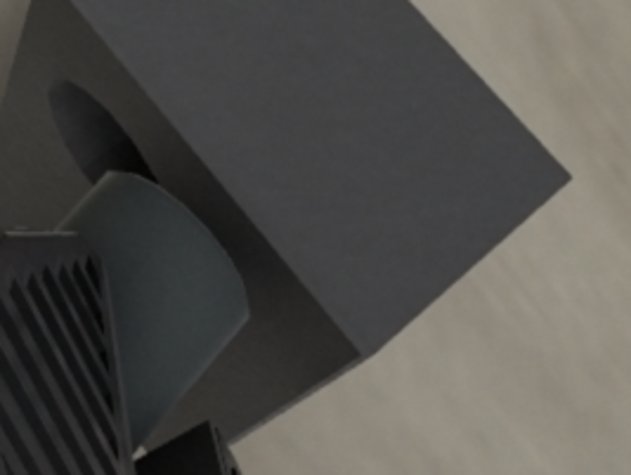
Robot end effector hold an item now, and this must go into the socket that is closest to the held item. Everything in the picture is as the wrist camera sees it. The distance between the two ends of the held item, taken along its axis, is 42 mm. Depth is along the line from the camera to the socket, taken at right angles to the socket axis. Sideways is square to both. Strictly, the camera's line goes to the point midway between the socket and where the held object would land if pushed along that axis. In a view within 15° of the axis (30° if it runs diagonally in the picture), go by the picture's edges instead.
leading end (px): [180, 240]
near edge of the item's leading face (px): [209, 224]
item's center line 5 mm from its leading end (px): [143, 278]
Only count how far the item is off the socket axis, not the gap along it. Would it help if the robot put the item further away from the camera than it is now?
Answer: Yes
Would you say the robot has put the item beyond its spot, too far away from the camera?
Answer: No
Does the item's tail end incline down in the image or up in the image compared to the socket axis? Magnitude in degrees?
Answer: 6° down
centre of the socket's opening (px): [107, 159]
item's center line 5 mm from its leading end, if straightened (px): [139, 273]
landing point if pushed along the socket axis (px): [209, 217]
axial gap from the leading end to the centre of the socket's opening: 4 mm
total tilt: 7°
